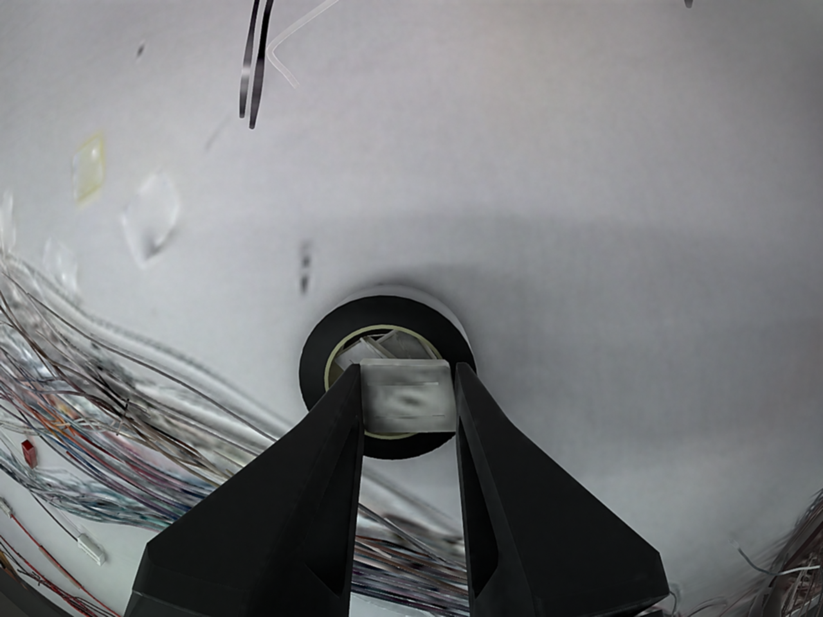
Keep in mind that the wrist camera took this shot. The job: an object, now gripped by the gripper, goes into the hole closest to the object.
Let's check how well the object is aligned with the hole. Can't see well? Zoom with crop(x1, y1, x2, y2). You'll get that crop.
crop(230, 250, 550, 570)
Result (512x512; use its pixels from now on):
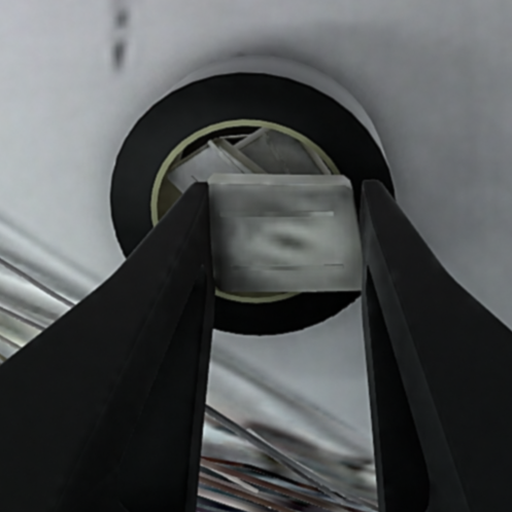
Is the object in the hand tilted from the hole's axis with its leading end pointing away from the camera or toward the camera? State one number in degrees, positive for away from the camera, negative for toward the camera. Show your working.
Leading end at [288, 225]
10 mm back along its center line: [286, 241]
If it were straight, that would be at [285, 249]
The difference has a component of 7.3 px toward the camera
At about 5.13 px/mm, that's 7.3 / 5.13 = 1.4 mm
Its rear end leans asin(1.4 / 10) = 8° that way, so its leading end points away from the camera
=> 8
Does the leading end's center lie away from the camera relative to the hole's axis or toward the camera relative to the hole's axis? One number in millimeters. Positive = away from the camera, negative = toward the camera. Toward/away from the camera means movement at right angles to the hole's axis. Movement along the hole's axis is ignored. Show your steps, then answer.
Leading end at [288, 225], hole at [249, 217]
Gap along the axis ≈ 3.9 mm
Pushed straight in, it lands at [289, 216]
Its miss has a component of 7.9 px toward the camera
Scale that way ≈ 4.65 px/mm
Offset = 7.9 / 4.65 = 1.7 mm
=> -1.7
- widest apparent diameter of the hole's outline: 189 px
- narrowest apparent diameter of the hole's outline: 170 px
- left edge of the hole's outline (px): [156, 198]
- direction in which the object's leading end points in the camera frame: [0.03, -0.07, 1.00]
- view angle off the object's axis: 17 deg
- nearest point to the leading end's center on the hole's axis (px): [247, 225]
